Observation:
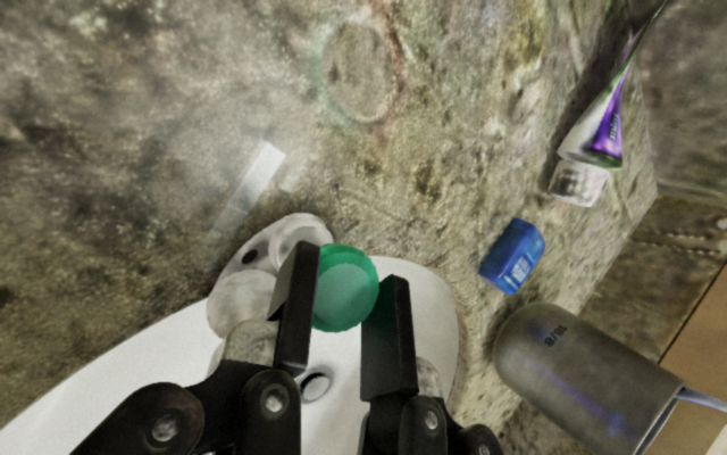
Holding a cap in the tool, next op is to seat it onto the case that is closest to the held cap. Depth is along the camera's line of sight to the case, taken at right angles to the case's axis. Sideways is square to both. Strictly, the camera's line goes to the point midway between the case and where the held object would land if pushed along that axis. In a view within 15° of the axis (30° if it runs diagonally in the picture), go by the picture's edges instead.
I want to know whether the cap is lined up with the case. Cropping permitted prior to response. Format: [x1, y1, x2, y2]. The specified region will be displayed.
[230, 180, 390, 340]
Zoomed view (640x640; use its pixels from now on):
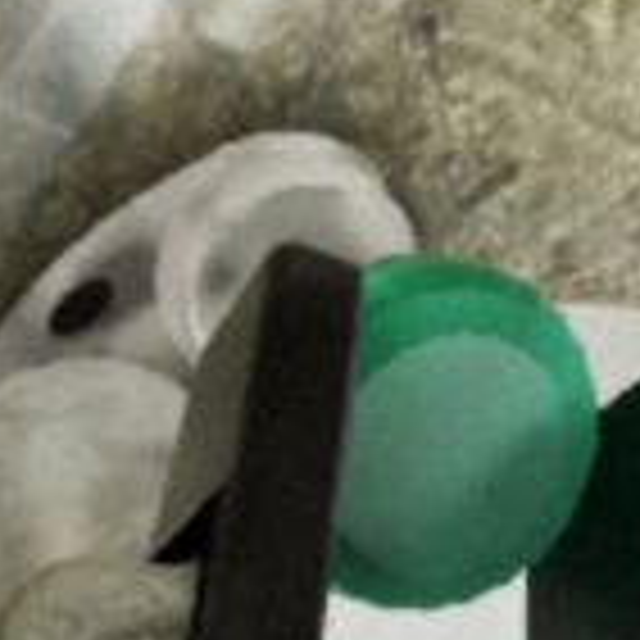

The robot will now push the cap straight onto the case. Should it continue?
No. Swing the cap's back end 14° further from the camera, pivoting on its leading end. Shift the cap 0.0030 m nearer to the camera. Then slide it straight on.

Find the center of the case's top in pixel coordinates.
[303, 291]

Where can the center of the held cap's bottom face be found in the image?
[415, 418]

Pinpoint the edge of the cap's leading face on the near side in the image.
[305, 295]

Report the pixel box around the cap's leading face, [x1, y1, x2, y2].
[239, 247, 571, 582]

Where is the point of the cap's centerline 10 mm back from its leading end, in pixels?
[451, 456]

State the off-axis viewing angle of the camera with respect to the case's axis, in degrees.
33°

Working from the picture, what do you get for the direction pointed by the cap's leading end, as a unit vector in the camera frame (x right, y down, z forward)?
[-0.40, -0.16, 0.90]

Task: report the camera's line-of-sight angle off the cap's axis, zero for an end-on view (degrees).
27°

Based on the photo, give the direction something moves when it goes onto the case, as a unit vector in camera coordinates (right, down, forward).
[-0.51, -0.35, 0.79]

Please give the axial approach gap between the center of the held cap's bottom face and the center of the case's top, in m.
0.0238 m

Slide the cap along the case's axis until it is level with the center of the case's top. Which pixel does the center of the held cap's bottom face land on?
[318, 308]
